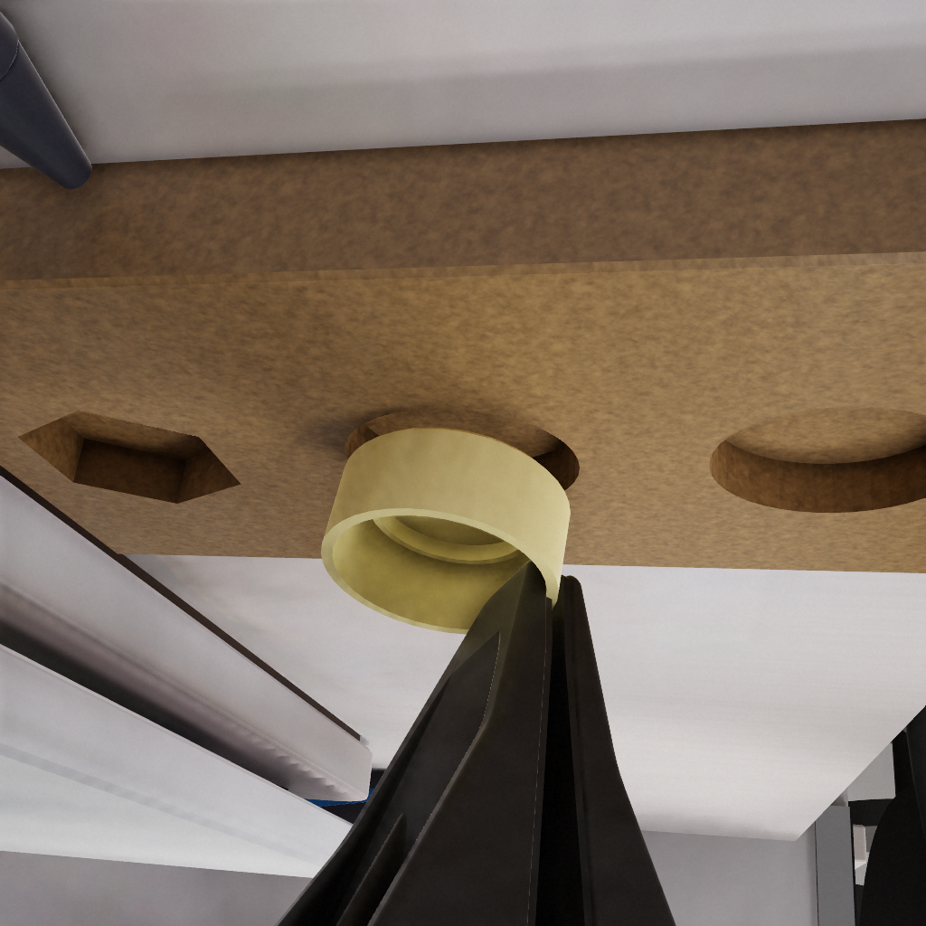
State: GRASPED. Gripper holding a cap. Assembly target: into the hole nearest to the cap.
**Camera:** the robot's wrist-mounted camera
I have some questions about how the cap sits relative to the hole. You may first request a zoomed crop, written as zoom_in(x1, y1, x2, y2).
zoom_in(200, 260, 680, 740)
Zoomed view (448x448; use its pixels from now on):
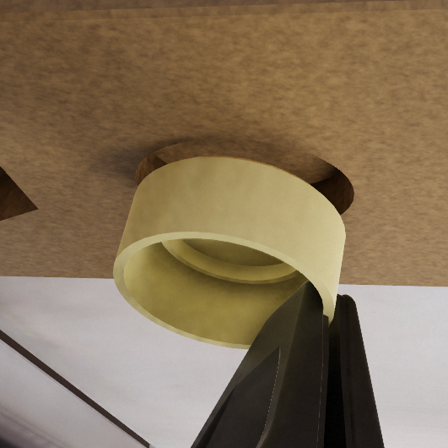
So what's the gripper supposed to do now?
Tilt the cap's rear end 6° right and 11° away from the camera, pivoting on its leading end. Shift the cap 3.5 mm away from the camera. Then guide it straight in.
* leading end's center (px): (239, 218)
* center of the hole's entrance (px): (244, 189)
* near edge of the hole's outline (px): (249, 139)
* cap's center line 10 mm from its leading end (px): (226, 277)
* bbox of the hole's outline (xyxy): [136, 138, 353, 231]
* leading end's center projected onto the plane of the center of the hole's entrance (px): (243, 179)
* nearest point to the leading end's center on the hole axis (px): (240, 227)
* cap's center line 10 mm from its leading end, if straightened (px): (233, 283)
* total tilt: 12°
